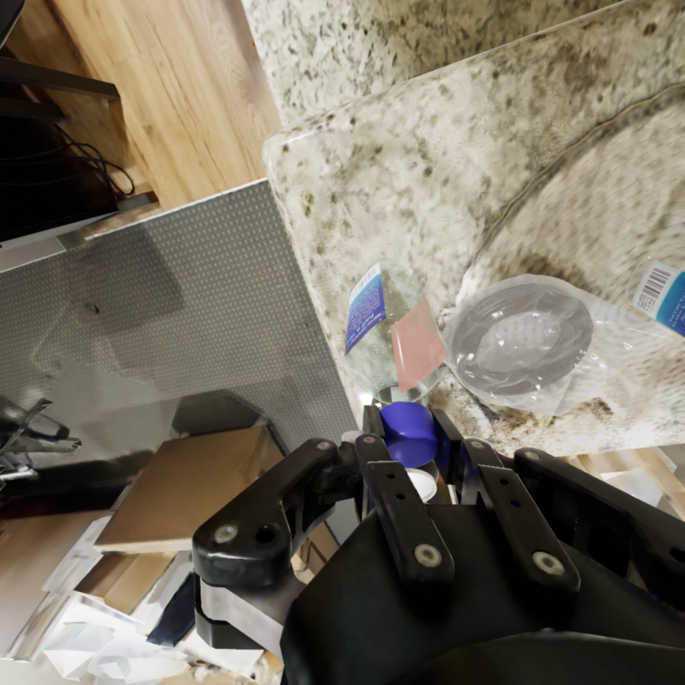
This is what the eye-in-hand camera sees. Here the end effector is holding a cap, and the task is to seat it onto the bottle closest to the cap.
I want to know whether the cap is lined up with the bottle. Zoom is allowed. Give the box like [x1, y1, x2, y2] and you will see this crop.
[350, 380, 450, 480]
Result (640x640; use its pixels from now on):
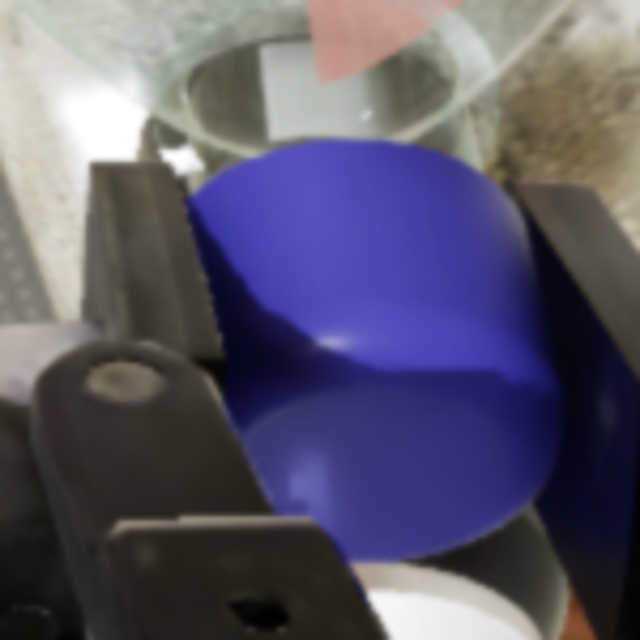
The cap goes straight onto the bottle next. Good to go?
Not yet. Swing the cap's rear end 3° to the near side, pivoting on its leading end. Then push it straight on.
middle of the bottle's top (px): (341, 225)
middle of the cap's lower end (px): (339, 263)
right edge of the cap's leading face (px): (528, 242)
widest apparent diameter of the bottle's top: 302 px
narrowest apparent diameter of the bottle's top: 207 px
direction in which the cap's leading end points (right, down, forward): [0.04, -0.59, 0.81]
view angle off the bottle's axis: 47°
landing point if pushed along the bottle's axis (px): (334, 229)
